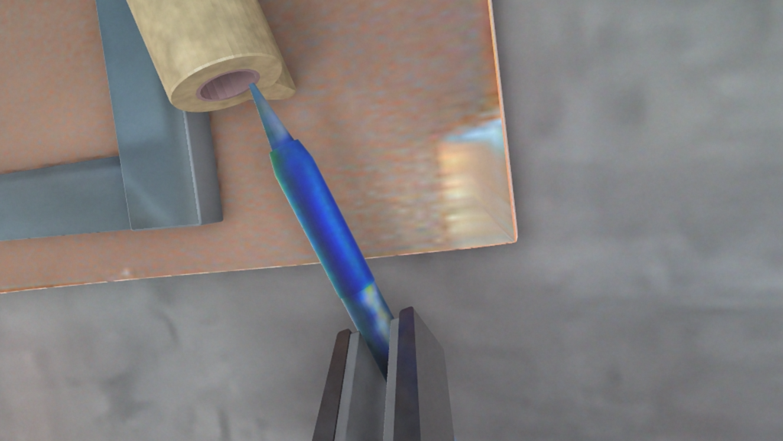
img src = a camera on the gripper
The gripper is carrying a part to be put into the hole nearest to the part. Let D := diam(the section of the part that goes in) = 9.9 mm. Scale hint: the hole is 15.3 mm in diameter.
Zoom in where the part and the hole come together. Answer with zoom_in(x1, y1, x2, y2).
zoom_in(150, 10, 360, 220)
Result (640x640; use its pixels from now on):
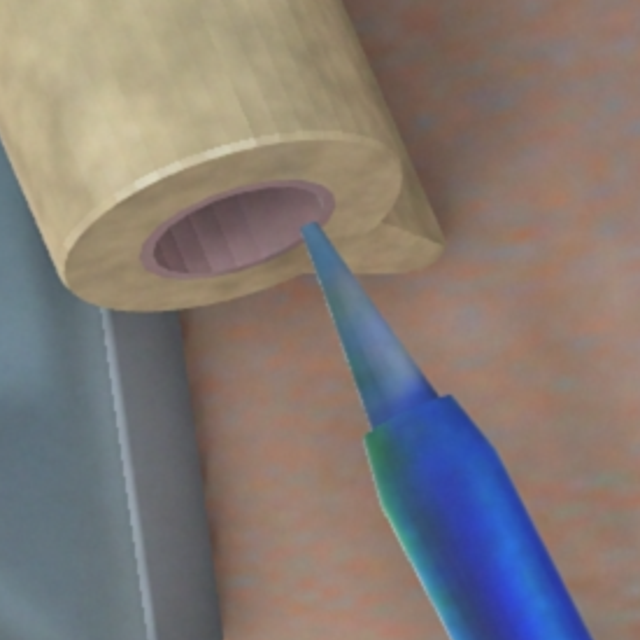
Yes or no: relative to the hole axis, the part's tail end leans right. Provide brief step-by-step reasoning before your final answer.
Leading end at (308, 225)
30 mm back along its center line: (467, 532)
If it were straight, that would be at (443, 538)
The difference has a component of 25.8 px right
At about 11.33 px/mm, that's 25.8 / 11.33 = 2.3 mm
Its tail end leans asin(2.3 / 30) = 4° that way, so its leading end points left
=> yes
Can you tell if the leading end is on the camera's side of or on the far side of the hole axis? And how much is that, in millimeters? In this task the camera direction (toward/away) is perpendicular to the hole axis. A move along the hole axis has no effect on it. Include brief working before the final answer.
Leading end at (308, 225), hole at (240, 231)
Gap along the axis ≈ 2.5 mm
Pushed straight in, it lands at (297, 199)
Its miss has a component of 11.2 px towards the camera
Scale that way ≈ 4.63 px/mm
Offset = 11.2 / 4.63 = 2.4 mm
=> camera's side, 2.4 mm
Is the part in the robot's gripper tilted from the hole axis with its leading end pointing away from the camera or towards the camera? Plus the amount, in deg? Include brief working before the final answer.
If it were straight, the part would be seen about 68° from end-on
It's seen about 76° from end-on
Its tail end leans 76 - 68 = 8° away from the camera, so its leading end points towards the camera
=> towards, 8°
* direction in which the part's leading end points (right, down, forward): [-0.44, -0.89, -0.12]
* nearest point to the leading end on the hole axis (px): (251, 257)
